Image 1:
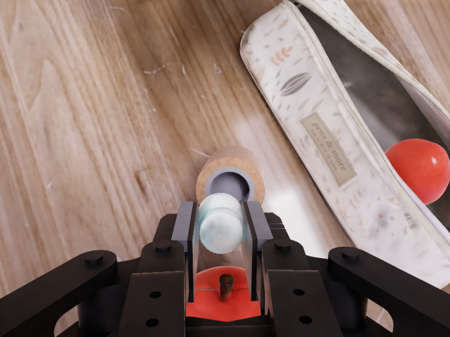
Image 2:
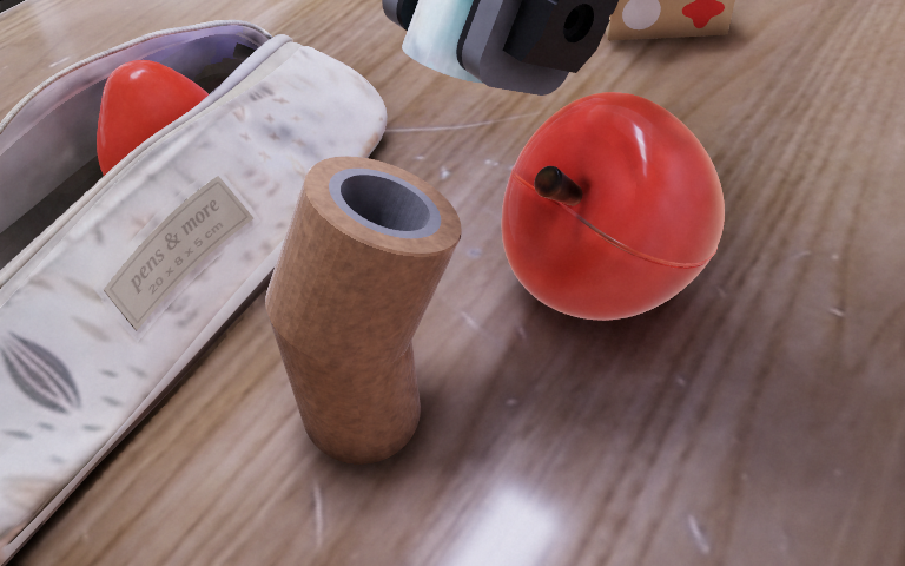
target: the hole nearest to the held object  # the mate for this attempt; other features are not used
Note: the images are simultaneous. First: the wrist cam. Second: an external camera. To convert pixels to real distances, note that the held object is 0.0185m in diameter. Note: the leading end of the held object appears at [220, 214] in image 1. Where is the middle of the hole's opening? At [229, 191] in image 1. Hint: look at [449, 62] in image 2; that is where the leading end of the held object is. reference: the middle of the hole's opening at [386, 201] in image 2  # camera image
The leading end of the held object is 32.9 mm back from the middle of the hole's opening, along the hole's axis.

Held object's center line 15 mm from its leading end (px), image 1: [221, 228]
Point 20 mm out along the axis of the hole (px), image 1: [226, 203]
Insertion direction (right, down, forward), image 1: [0.08, -0.23, 0.97]
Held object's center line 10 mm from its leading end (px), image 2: [467, 9]
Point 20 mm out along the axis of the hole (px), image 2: [419, 118]
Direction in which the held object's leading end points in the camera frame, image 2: [-0.32, 0.83, 0.46]
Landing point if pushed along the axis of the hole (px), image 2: [390, 206]
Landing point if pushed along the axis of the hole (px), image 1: [226, 191]
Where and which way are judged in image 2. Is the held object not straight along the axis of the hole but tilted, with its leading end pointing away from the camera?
No
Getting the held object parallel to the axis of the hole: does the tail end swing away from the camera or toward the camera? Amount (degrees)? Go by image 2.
Toward, 5°
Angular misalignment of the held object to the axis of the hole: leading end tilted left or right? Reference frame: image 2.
Right
